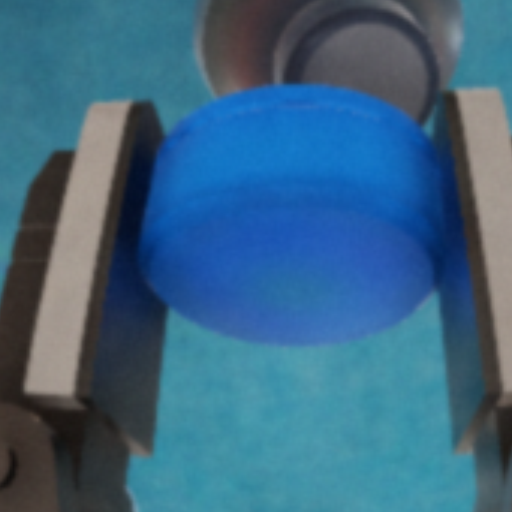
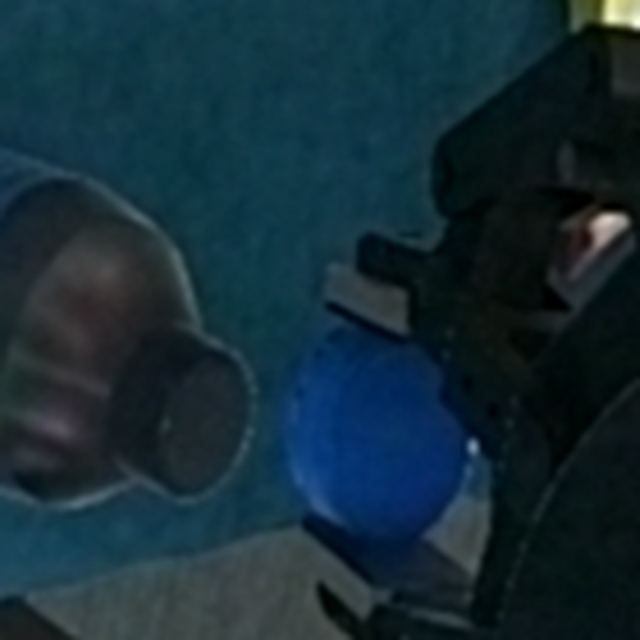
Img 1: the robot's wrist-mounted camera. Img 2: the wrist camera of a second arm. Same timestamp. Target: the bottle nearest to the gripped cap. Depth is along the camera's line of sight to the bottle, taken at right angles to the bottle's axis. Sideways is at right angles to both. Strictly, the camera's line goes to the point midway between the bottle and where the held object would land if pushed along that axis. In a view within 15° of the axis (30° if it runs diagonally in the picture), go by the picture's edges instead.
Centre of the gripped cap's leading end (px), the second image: (368, 420)
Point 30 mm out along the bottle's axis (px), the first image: (405, 160)
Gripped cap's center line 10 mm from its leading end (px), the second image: (394, 434)
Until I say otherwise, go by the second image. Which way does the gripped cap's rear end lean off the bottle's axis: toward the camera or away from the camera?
Toward
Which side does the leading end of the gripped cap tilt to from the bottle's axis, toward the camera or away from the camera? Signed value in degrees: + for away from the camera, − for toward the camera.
26
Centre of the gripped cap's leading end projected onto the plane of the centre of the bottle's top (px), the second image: (230, 347)
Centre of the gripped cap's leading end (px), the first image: (296, 181)
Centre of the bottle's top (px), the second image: (210, 429)
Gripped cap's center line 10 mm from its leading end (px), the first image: (295, 250)
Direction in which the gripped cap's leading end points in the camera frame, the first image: [-0.02, -0.77, 0.64]
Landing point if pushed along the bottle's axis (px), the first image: (277, 90)
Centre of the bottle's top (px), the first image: (364, 89)
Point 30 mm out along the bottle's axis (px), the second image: (323, 494)
